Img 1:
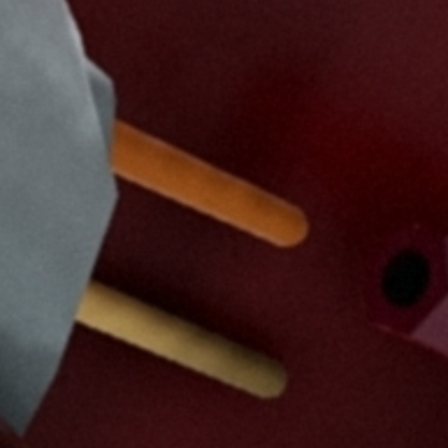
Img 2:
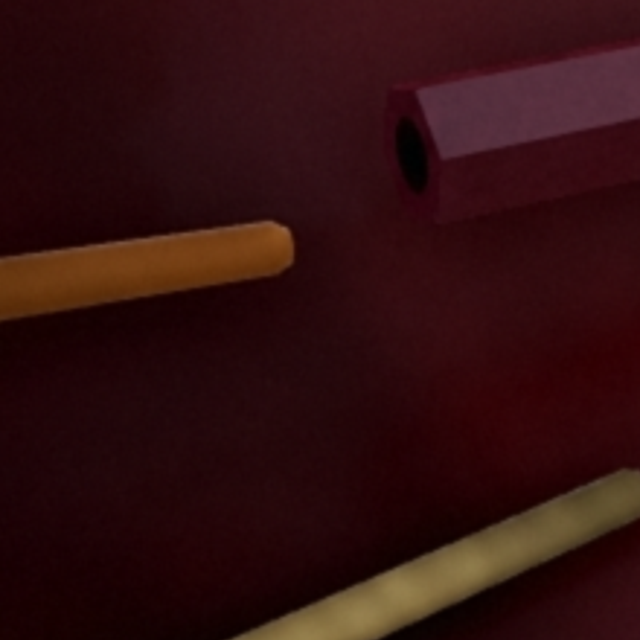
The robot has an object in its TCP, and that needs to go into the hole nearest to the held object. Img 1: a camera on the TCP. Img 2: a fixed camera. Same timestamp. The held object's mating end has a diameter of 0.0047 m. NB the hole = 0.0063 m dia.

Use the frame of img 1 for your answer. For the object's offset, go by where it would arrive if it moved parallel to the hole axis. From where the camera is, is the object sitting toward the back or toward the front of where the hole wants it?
back
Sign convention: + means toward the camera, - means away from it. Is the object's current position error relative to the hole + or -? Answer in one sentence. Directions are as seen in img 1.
The error is -.
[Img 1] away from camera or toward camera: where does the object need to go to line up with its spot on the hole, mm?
toward camera, 7 mm
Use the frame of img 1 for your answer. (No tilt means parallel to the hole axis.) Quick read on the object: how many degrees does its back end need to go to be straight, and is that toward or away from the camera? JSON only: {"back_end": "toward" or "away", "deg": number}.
{"back_end": "away", "deg": 5}
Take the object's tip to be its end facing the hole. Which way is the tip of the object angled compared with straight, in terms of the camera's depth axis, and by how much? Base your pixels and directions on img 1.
Away from the camera, 5°
